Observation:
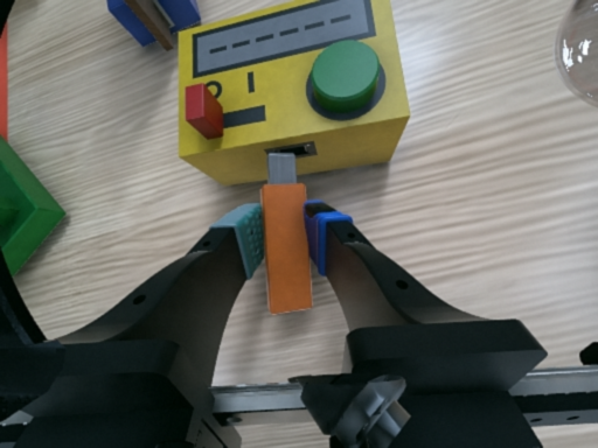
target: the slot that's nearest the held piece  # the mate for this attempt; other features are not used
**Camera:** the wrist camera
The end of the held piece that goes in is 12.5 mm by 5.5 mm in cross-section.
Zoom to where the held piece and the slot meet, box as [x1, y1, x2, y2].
[210, 120, 350, 260]
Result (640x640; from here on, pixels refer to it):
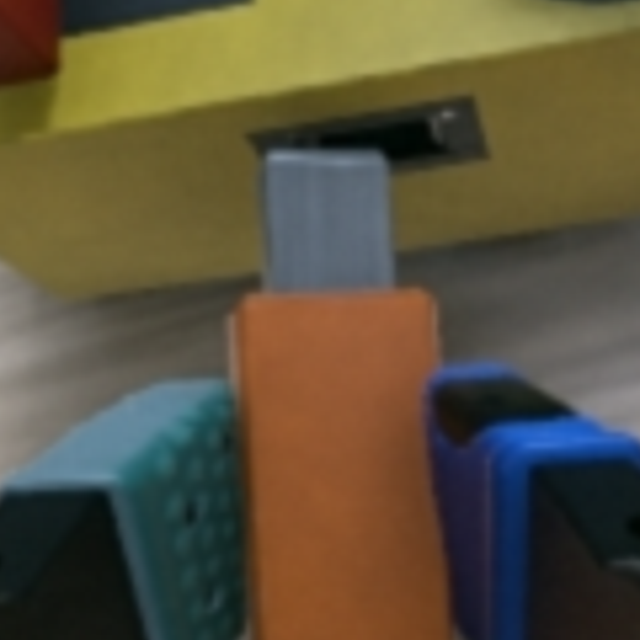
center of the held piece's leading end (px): [320, 155]
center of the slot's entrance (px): [372, 146]
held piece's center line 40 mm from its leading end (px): [346, 554]
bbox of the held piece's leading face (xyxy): [255, 148, 388, 161]
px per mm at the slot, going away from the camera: 4.3
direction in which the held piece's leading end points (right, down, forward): [-0.06, -1.00, -0.05]
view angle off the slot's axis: 64°
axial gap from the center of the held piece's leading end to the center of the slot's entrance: 5 mm
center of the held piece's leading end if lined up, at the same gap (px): [375, 186]
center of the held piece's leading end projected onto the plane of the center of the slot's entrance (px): [317, 112]

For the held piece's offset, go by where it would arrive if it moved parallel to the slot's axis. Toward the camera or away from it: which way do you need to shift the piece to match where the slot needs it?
Away

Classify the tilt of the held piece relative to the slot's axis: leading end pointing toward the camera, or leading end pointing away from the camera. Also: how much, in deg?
toward, 13°

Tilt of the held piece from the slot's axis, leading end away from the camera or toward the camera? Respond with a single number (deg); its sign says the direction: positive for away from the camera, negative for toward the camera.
-13

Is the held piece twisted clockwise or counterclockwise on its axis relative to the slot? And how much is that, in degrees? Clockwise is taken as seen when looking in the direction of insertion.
clockwise, 23°

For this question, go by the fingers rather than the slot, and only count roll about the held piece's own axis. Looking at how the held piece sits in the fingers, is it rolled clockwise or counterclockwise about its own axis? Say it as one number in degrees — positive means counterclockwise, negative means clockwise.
-14

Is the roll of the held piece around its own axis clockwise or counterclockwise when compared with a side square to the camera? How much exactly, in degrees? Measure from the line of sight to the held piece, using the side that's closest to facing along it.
clockwise, 10°
